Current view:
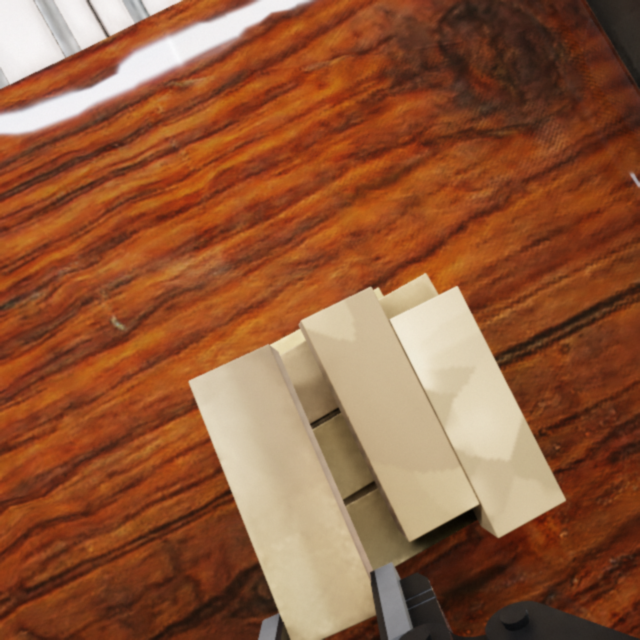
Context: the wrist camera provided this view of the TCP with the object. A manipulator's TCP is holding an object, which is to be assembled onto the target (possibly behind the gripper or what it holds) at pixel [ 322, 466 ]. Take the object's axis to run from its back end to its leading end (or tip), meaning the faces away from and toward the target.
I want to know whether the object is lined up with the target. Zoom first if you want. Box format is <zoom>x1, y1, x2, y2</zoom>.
<zoom>140, 260, 520, 640</zoom>
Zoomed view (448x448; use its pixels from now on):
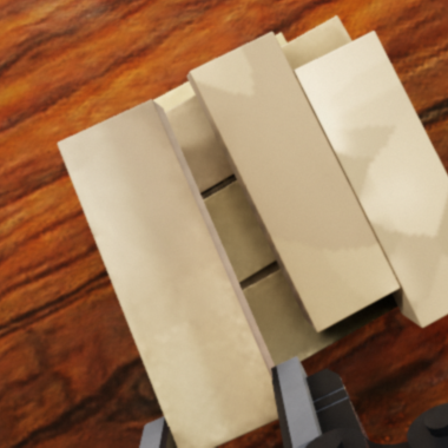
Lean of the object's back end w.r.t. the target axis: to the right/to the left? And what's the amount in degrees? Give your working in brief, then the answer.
Leading end at (176, 265)
10 mm back along its center line: (169, 269)
If it were straight, that would be at (178, 273)
The difference has a component of 8.3 px to the left
At about 4.37 px/mm, that's 8.3 / 4.37 = 1.9 mm
Its back end leans asin(1.9 / 10) = 11° that way, so its leading end points to the right
=> left, 11°
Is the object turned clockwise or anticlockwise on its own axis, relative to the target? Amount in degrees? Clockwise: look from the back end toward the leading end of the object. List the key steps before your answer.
Across its leading end, its midline runs from (118, 126) to (239, 417)
Matched to the target, that would run from (119, 126) to (239, 417)
So it's rolled about 0°
=> 0°
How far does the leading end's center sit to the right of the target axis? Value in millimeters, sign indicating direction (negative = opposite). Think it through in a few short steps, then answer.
Leading end at (176, 265), target at (215, 243)
Gap along the axis ≈ 21.1 mm
Pushed straight on, it lands at (173, 251)
Its miss has a component of 41.3 px to the left
Scale that way ≈ 3.64 px/mm
Offset = 41.3 / 3.64 = 11.3 mm
=> -11.3
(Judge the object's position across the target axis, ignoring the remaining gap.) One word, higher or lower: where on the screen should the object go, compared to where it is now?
higher
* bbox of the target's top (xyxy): [153, 181, 276, 307]
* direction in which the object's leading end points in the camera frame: [0.10, 0.18, 0.98]
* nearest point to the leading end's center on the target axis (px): (222, 256)
